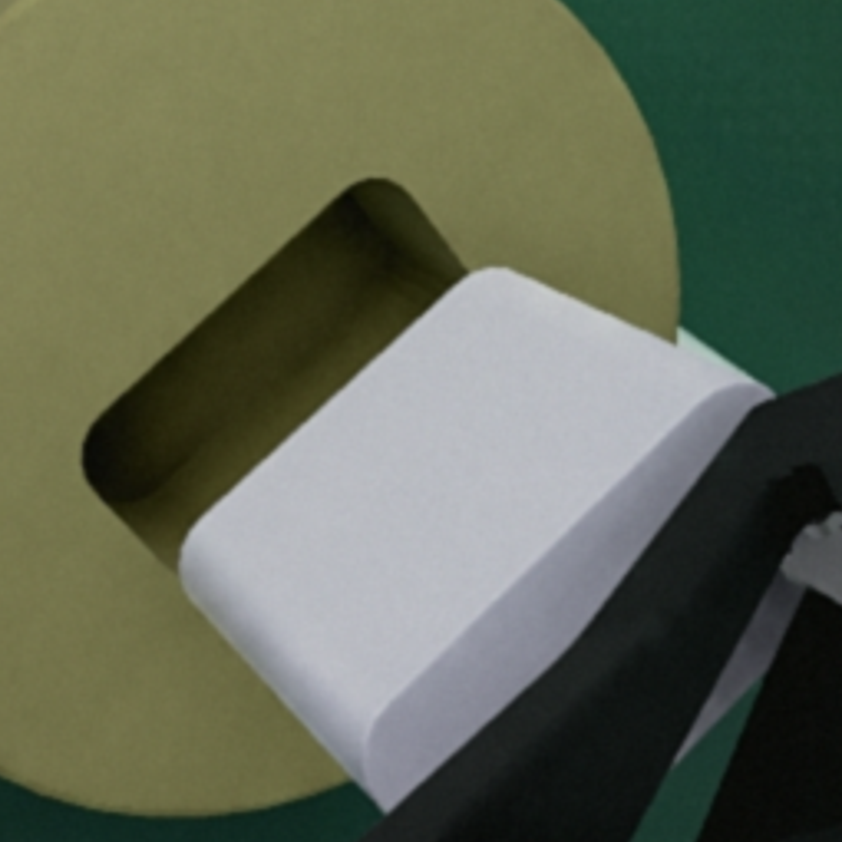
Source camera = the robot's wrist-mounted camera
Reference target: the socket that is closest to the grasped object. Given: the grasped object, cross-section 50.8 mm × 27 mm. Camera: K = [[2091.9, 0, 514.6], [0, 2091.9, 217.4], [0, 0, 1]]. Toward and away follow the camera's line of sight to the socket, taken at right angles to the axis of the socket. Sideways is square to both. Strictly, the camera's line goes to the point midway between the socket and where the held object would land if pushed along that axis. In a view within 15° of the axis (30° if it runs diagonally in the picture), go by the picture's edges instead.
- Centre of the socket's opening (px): [289, 379]
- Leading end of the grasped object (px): [400, 481]
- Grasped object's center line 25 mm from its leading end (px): [499, 554]
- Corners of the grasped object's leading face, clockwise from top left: [153, 559], [500, 243], [624, 411], [301, 720]
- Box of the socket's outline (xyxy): [58, 155, 499, 602]
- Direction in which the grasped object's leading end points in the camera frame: [-0.45, -0.18, 0.88]
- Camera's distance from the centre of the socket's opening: 25.7 cm
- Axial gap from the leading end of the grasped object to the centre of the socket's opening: 27.7 mm
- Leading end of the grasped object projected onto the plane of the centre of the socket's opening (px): [297, 404]
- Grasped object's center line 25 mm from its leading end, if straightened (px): [513, 565]
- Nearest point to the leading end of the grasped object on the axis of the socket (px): [393, 454]

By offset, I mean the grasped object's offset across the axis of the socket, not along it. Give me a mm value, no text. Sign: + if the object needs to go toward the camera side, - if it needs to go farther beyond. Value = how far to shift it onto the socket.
2.9

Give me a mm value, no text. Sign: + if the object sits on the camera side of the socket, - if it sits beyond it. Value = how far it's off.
-2.9

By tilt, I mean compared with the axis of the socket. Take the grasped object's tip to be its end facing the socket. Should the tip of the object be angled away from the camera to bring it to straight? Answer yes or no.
no

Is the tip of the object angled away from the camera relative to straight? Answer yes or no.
yes

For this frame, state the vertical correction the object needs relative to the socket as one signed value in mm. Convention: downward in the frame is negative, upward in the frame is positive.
+1.9 mm

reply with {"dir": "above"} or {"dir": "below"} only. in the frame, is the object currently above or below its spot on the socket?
{"dir": "below"}

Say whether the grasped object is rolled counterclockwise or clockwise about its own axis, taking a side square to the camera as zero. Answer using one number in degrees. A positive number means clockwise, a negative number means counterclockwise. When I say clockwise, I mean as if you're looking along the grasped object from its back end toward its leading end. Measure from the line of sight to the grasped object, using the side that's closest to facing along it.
13
